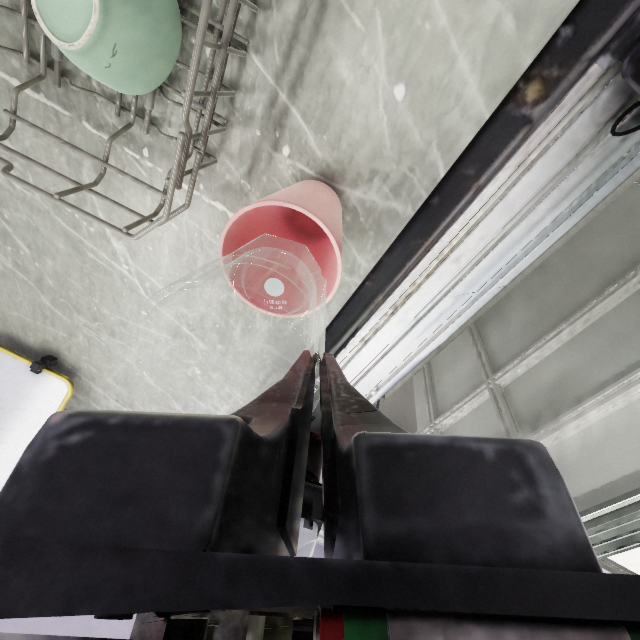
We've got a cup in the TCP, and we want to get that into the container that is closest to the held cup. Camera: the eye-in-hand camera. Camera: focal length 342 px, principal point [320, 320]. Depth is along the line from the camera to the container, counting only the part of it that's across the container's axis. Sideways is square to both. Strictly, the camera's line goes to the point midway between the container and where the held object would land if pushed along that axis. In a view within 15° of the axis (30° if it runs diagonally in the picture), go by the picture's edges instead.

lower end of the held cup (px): [276, 283]
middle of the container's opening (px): [279, 265]
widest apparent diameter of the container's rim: 121 px
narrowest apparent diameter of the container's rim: 104 px
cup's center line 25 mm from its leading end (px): [266, 300]
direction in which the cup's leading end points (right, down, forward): [0.13, -0.51, 0.85]
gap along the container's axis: 21.1 mm
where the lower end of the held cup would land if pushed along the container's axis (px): [284, 269]

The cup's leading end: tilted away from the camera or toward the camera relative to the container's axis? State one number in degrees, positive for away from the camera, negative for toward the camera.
+4

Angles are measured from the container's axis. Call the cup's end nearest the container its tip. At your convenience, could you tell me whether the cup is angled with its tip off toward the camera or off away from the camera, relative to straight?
Away

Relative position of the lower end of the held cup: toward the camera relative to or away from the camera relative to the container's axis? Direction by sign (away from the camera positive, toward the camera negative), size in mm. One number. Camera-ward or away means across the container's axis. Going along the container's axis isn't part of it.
+0.4
